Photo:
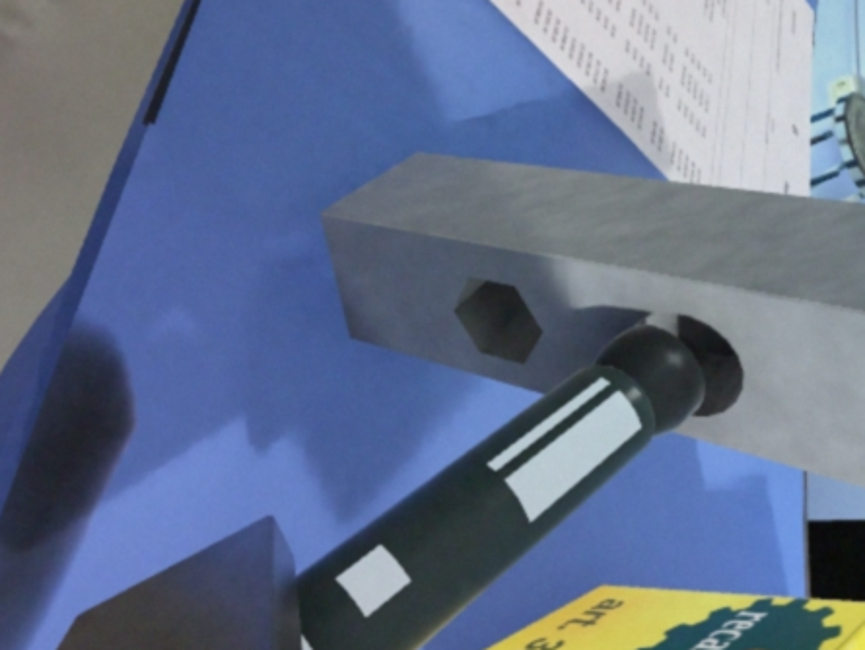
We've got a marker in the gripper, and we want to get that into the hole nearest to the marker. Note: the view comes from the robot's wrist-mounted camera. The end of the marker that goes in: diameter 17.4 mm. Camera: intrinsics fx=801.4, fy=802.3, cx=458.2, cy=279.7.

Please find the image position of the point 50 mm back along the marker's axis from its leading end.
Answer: (455, 534)
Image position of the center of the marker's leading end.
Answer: (665, 366)
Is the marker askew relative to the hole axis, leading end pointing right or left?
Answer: right
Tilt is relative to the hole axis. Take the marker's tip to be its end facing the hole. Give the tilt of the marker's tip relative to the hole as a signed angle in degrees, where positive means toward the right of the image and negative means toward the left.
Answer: +11.4°
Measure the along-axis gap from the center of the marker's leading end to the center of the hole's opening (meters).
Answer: 0.004 m
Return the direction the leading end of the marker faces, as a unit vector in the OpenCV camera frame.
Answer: [0.71, -0.39, 0.58]
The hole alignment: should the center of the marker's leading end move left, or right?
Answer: right
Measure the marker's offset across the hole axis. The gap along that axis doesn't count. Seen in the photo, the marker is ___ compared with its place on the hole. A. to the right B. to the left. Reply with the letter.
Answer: B
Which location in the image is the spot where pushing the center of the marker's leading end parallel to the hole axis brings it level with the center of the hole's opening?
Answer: (672, 355)
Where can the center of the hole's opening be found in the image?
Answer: (681, 365)
